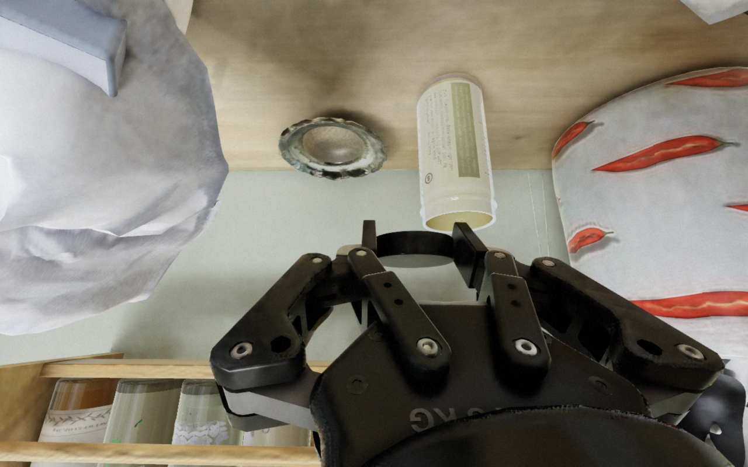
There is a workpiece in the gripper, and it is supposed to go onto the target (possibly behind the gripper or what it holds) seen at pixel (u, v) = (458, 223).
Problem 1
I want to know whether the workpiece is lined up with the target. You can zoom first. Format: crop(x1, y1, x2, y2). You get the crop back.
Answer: crop(290, 120, 560, 390)
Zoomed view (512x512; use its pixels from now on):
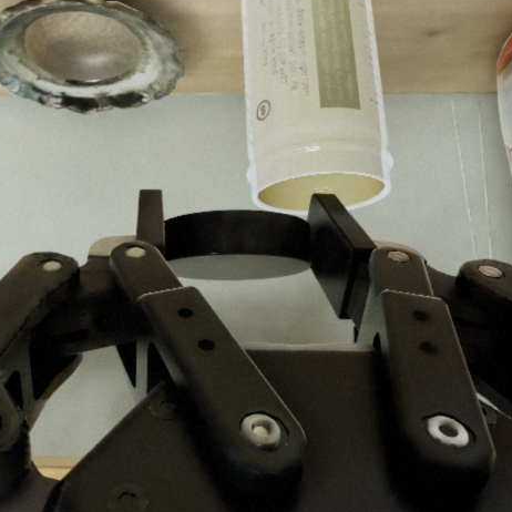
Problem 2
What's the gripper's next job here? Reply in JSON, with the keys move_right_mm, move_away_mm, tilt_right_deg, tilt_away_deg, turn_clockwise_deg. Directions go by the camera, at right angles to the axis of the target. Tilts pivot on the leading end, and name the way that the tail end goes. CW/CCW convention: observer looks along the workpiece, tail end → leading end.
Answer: {"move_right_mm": 29.5, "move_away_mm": 8.6, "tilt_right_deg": 0, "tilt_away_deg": -1, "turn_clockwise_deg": 0}
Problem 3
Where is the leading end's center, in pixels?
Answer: (230, 230)
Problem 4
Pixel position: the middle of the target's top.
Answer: (319, 195)
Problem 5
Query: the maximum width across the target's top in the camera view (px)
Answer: 142
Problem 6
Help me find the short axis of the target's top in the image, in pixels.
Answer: 42
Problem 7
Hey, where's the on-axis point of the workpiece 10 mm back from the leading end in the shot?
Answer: (231, 260)
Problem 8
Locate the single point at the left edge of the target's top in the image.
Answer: (250, 199)
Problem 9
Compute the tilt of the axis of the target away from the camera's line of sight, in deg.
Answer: 72
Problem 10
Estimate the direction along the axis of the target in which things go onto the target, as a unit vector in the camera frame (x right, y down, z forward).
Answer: [0.01, -0.96, 0.29]
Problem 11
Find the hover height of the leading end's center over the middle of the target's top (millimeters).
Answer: 13
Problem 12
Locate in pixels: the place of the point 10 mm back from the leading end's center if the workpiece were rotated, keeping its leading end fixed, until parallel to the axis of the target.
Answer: (231, 260)
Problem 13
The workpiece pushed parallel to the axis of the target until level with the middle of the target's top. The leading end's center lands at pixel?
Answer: (229, 193)
